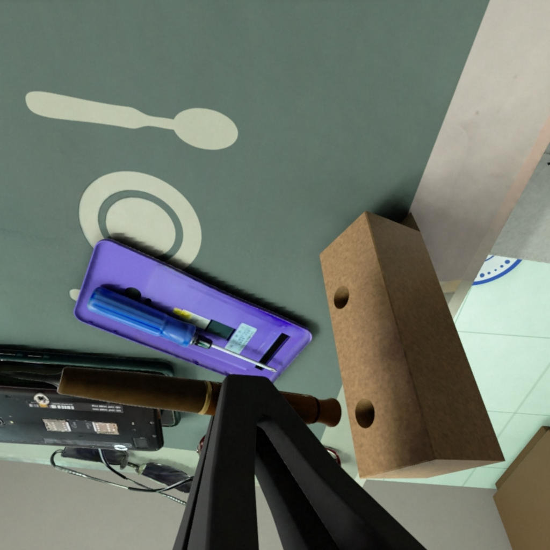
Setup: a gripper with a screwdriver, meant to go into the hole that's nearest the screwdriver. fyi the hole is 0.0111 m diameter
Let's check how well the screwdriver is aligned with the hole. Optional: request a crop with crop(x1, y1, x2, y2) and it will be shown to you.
crop(300, 350, 470, 520)
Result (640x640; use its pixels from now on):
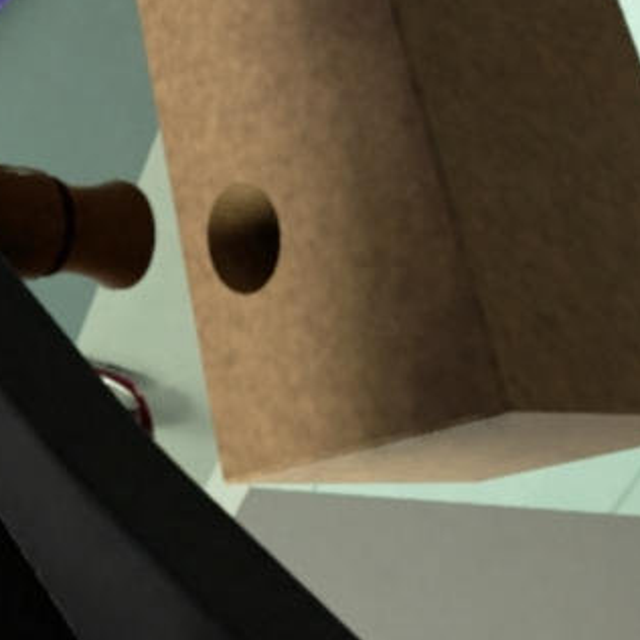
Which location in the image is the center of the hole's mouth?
x=242, y=237
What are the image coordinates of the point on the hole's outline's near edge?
x=281, y=240
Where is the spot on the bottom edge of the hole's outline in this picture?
x=242, y=295
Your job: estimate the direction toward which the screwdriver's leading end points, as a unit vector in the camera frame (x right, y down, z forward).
[0.86, 0.25, 0.45]
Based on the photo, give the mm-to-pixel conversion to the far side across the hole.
6.7
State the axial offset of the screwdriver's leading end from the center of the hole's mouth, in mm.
22.5
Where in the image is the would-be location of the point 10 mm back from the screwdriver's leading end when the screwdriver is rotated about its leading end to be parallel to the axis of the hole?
x=36, y=227
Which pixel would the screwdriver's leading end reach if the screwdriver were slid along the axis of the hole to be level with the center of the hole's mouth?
x=309, y=251
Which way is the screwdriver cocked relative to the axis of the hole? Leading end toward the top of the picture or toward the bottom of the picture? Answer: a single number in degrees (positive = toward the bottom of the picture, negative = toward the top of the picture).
1
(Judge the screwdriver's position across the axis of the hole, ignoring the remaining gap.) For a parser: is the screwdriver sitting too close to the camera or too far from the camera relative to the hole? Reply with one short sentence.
It is too close to the camera.
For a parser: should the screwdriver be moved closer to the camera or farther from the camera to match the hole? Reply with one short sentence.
It should be moved farther from the camera.
